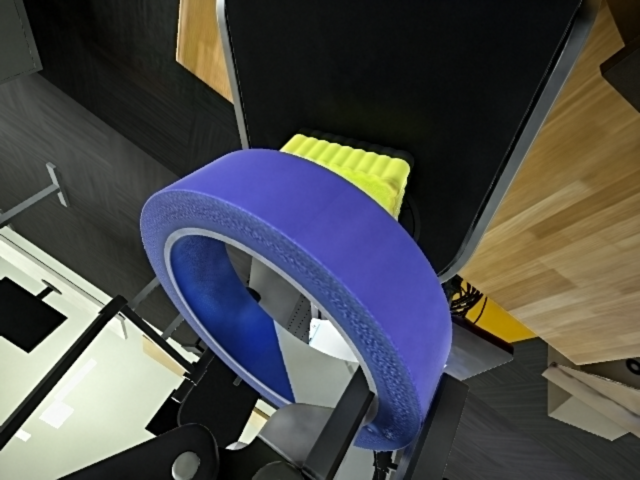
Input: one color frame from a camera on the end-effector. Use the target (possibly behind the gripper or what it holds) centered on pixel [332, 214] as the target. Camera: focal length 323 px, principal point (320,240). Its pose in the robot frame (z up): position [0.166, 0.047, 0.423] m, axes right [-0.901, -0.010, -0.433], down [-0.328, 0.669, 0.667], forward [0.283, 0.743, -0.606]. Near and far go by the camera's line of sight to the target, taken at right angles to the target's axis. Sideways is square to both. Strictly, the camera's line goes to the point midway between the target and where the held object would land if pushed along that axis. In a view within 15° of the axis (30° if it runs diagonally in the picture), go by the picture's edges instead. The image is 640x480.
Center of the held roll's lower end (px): (303,286)
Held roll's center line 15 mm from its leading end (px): (277,316)
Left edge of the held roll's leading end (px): (197,198)
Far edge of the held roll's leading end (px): (271,332)
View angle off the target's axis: 48°
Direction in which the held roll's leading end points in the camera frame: [0.54, -0.56, 0.63]
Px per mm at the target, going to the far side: 1.6
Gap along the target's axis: 36.4 mm
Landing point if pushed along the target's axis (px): (342,222)
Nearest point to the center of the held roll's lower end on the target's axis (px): (290,277)
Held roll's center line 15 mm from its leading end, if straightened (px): (282,321)

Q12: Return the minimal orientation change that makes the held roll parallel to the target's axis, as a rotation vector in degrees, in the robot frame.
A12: [-5, -7, 0]

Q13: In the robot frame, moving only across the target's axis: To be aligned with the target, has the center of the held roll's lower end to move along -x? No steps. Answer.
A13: No

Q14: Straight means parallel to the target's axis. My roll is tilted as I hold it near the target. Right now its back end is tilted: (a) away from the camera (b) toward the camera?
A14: b

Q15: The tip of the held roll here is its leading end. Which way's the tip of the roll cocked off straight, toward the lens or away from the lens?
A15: Away

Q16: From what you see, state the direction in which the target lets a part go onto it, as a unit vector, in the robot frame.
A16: [0.00, 0.00, -1.00]

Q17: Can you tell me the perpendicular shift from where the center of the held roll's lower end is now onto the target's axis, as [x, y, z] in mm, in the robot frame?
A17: [4.9, -2.4, 0.0]

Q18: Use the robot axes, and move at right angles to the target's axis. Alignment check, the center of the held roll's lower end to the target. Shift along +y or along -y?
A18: -y

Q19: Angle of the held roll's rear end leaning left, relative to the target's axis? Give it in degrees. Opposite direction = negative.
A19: 8

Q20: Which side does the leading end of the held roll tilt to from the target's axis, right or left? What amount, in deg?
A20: 8° right

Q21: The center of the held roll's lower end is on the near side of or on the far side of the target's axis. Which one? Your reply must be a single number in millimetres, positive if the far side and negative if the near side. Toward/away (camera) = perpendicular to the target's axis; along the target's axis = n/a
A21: 0.6
